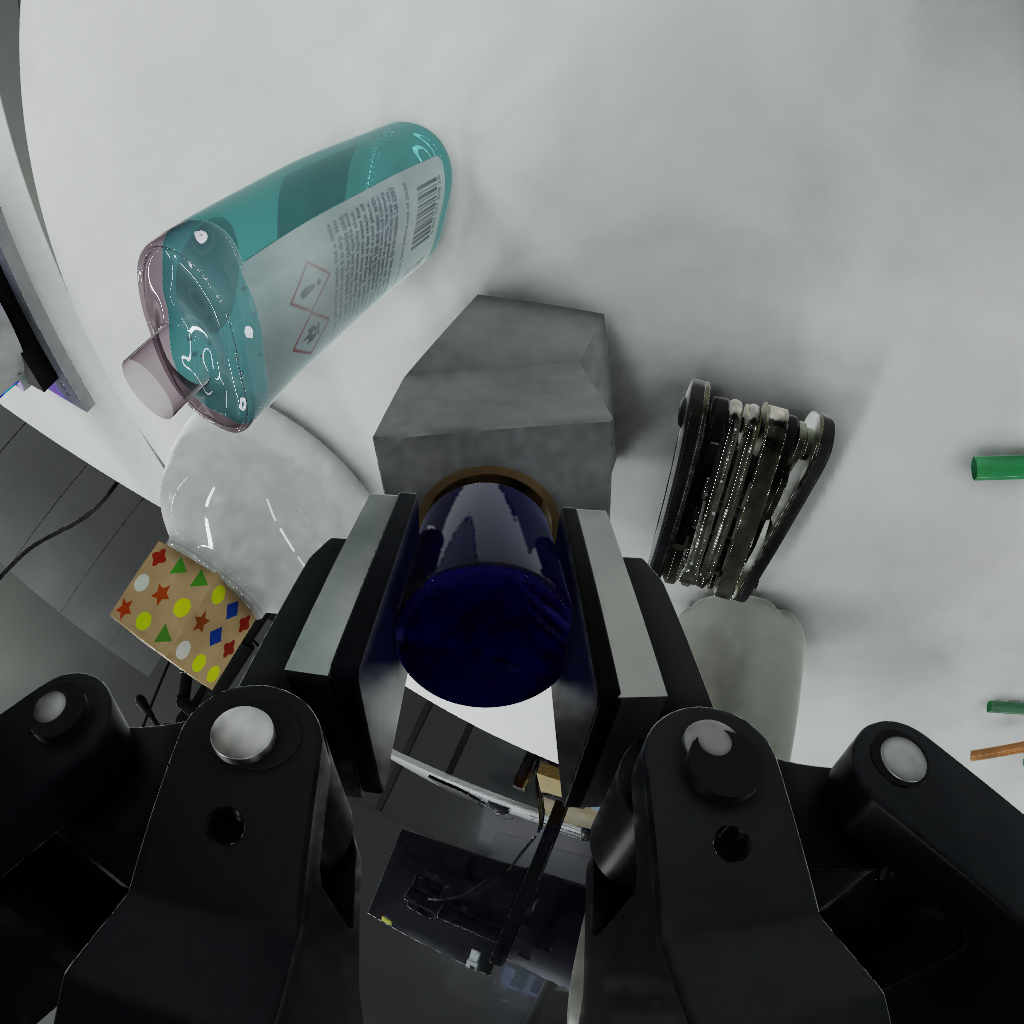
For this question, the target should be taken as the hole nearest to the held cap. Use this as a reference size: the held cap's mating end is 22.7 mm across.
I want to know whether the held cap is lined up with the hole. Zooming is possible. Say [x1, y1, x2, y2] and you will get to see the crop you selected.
[360, 260, 800, 700]
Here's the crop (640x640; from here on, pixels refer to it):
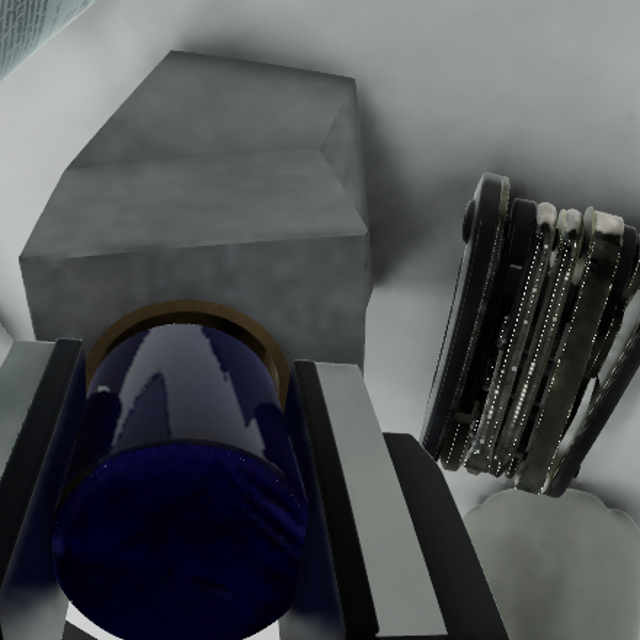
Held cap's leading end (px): (182, 412)
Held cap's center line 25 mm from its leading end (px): (183, 547)
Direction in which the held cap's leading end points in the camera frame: [-0.05, -0.41, 0.91]
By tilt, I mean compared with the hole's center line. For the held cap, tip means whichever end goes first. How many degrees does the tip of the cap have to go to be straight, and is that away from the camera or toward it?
8°, toward the camera
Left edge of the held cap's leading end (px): (86, 412)
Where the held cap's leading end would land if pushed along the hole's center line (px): (182, 338)
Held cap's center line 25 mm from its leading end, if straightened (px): (181, 575)
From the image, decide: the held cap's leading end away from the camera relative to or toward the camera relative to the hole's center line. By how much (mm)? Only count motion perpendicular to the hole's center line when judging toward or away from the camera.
Toward, 9.0 mm
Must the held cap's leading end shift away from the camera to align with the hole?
Yes
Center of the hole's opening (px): (186, 394)
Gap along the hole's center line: 17.2 mm
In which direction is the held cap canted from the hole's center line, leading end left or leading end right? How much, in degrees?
0°
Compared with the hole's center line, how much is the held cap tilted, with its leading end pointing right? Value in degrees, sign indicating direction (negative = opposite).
0
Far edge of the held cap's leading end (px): (182, 493)
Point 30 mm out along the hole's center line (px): (186, 547)
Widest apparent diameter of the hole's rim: 185 px
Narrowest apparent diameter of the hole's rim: 154 px
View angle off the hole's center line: 34°
